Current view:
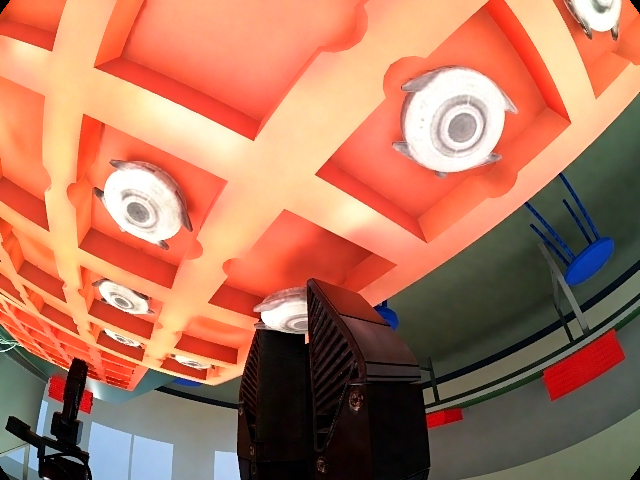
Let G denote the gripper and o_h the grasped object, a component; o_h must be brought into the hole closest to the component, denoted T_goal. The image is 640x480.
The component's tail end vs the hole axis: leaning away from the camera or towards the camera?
away
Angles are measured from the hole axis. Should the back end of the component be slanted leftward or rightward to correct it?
It should be slanted leftward.
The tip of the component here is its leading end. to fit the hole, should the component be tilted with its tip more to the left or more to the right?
right
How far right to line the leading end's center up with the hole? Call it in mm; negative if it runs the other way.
-6.6
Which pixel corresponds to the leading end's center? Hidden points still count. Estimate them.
(305, 304)
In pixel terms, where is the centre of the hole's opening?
(292, 286)
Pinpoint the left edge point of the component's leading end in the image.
(261, 304)
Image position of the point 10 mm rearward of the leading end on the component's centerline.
(306, 324)
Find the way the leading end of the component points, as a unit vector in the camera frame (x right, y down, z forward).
[-0.07, -0.79, 0.60]
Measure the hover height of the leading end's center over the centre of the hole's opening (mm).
10.0 mm
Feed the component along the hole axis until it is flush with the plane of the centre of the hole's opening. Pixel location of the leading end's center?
(305, 286)
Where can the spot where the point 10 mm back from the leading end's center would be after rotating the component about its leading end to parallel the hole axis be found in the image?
(306, 323)
